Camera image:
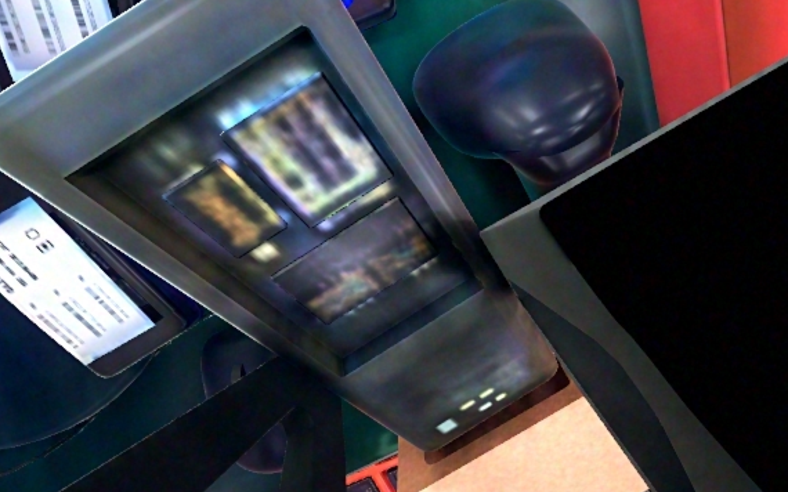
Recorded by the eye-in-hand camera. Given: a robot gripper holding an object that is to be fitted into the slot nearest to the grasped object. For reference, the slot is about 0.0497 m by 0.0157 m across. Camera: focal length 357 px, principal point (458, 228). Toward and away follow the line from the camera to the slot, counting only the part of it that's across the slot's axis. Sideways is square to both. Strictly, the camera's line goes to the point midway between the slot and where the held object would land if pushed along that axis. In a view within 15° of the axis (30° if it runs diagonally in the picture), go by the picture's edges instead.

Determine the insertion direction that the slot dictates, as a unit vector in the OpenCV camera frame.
[0.48, 0.82, 0.30]
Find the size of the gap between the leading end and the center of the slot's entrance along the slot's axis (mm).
3.4 mm
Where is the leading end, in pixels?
(488, 398)
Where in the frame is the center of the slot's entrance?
(493, 405)
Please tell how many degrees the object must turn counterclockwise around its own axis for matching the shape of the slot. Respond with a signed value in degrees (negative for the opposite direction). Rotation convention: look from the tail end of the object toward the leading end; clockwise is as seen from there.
-1
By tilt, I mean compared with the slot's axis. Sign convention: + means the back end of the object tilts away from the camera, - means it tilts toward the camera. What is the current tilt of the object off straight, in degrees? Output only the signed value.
-16
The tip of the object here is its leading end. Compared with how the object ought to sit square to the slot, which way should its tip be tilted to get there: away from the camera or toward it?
Toward it
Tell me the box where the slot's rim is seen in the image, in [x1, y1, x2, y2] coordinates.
[422, 349, 575, 469]
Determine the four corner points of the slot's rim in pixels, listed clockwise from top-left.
(422, 426), (553, 349), (575, 381), (425, 469)
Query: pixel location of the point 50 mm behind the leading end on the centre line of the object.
(399, 303)
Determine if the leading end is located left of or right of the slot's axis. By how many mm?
0.0 mm
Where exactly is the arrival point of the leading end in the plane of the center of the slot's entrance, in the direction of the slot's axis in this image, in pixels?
(493, 405)
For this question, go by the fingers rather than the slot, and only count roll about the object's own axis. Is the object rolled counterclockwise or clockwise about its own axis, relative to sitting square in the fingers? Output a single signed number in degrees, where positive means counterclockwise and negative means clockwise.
1
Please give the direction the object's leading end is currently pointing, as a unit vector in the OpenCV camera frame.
[0.45, 0.69, 0.57]
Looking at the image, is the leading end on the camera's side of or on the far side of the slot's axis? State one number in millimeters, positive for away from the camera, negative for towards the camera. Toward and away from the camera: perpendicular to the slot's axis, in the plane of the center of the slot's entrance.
-0.1
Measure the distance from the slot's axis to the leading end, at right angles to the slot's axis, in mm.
0.1 mm
